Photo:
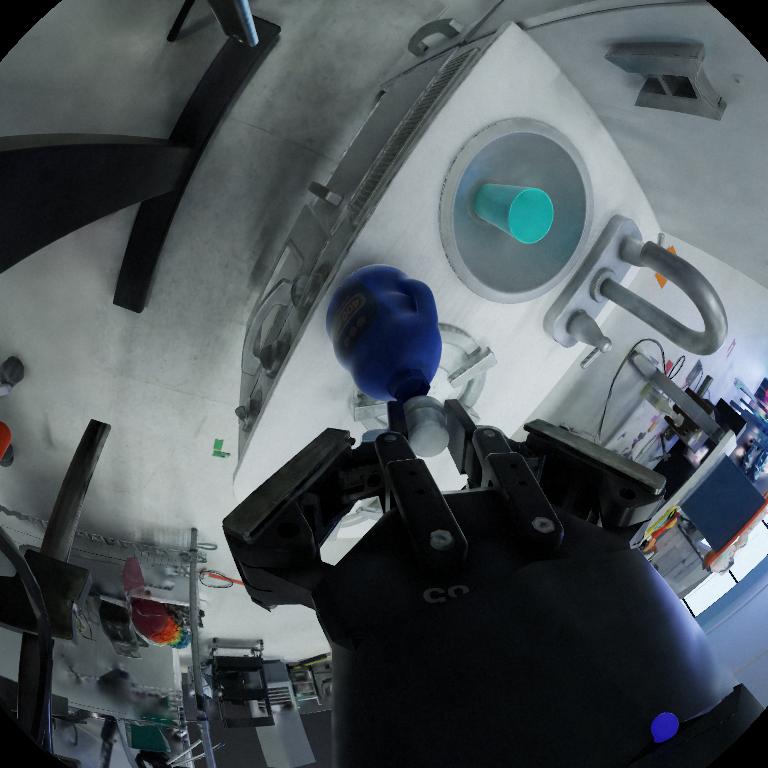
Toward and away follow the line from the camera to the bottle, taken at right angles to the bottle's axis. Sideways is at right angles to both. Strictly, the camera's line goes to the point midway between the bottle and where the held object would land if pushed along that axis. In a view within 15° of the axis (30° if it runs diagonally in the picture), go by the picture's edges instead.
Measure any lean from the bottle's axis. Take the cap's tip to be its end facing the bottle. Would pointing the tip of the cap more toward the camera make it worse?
No
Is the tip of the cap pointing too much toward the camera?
No
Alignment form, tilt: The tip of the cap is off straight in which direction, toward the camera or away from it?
The tip is off straight by 18° away from the camera.
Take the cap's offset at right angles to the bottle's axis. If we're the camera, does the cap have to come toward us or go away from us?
toward us
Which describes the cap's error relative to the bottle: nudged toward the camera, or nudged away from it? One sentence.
It's nudged away from the camera.
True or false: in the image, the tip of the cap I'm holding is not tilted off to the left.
True
